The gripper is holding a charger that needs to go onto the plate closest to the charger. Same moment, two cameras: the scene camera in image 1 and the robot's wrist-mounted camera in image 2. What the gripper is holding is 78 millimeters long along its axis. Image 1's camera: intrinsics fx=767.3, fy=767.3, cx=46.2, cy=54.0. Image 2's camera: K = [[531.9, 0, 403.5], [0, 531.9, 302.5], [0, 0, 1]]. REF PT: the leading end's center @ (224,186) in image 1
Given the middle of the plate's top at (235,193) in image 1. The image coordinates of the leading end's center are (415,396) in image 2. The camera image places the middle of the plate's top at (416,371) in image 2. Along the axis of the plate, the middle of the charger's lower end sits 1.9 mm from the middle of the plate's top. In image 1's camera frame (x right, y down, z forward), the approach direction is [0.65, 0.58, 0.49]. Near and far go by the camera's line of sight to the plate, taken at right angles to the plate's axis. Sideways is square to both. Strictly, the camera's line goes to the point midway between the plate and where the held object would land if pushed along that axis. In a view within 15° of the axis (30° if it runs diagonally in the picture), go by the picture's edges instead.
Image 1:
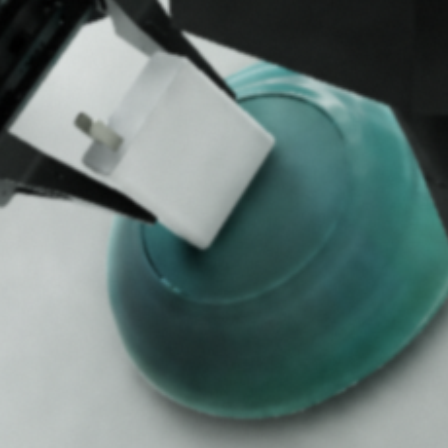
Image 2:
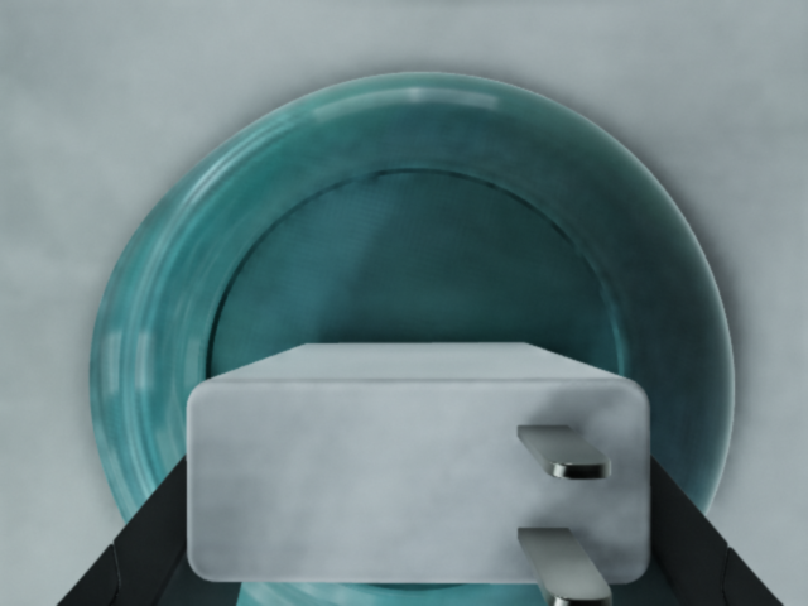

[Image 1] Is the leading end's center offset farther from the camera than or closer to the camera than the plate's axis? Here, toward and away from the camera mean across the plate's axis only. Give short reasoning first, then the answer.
Leading end at (224,186), plate at (235,193)
Gap along the axis ≈ 1.9 mm
Pushed straight on, it lands at (226,188)
Its miss has a component of 9.9 px farther from the camera
Scale that way ≈ 1.69 px/mm
Offset = 9.9 / 1.69 = 5.9 mm
=> farther
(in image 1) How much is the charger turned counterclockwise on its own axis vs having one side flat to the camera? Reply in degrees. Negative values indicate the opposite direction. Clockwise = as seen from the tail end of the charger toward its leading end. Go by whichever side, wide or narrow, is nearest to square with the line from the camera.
11
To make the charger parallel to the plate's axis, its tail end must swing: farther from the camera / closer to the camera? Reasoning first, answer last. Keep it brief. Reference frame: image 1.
If it were straight, the charger would be seen about 45° from end-on
It's seen about 50° from end-on
Its tail end leans 50 - 45 = 5° farther from the camera, so its leading end points closer to the camera
=> closer
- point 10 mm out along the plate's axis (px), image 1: (223,182)
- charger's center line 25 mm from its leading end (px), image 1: (188,157)
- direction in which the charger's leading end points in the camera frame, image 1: [0.71, 0.58, 0.41]
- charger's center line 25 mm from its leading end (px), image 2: (415,418)
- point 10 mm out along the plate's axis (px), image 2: (415,372)
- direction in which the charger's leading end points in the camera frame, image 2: [0.02, 0.00, 1.00]
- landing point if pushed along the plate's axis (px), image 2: (415,395)
